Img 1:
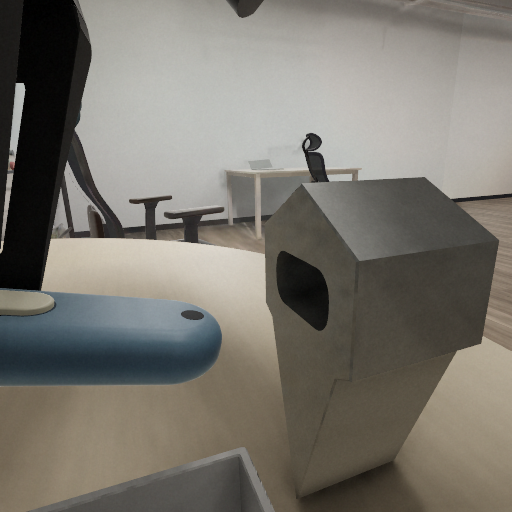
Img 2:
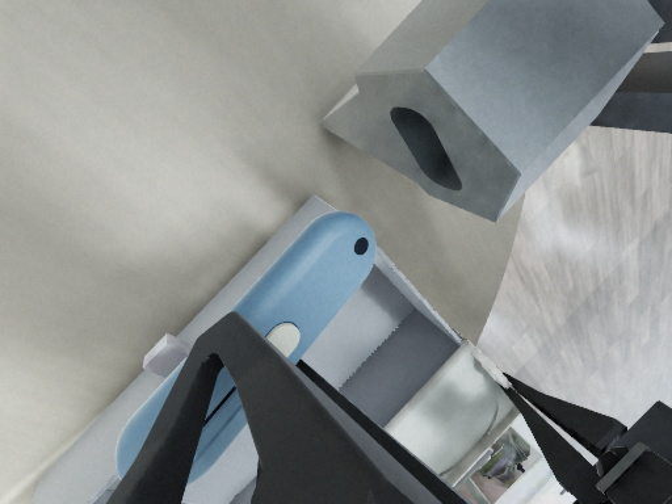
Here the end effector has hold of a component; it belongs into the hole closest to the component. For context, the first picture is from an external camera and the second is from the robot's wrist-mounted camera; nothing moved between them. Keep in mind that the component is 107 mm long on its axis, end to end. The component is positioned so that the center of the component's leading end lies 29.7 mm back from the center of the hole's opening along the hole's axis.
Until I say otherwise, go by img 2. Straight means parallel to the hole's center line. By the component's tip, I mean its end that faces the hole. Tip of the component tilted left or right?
Left
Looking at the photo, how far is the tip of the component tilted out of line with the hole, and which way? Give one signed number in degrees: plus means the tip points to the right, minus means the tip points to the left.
-2°
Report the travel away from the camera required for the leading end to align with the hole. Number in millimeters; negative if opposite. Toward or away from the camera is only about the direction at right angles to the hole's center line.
-11.7
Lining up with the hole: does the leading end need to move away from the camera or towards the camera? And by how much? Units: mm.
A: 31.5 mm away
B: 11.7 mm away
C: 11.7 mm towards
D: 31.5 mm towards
C
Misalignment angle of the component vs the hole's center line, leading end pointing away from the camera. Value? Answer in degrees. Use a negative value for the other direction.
13
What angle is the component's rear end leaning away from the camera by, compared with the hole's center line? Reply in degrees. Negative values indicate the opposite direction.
-13
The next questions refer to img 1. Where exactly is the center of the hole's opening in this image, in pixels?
[298, 287]
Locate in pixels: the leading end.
[220, 339]
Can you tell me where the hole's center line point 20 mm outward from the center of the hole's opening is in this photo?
[242, 297]
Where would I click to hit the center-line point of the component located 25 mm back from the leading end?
[128, 336]
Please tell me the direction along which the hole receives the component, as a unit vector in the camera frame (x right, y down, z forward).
[0.93, -0.12, 0.34]
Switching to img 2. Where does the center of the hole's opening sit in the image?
[426, 152]
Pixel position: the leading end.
[364, 223]
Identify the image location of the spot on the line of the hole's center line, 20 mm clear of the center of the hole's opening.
[384, 196]
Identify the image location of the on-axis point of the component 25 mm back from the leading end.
[319, 274]
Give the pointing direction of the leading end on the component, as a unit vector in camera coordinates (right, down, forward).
[0.64, -0.74, 0.22]
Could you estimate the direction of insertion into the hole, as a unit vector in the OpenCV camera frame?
[0.69, -0.73, -0.01]
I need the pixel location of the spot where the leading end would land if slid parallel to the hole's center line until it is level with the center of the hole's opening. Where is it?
[419, 163]
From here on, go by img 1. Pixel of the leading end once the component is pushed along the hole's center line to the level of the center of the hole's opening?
[310, 321]
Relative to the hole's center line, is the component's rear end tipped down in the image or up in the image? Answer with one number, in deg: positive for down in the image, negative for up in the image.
-13
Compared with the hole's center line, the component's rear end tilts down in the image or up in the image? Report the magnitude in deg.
13° up
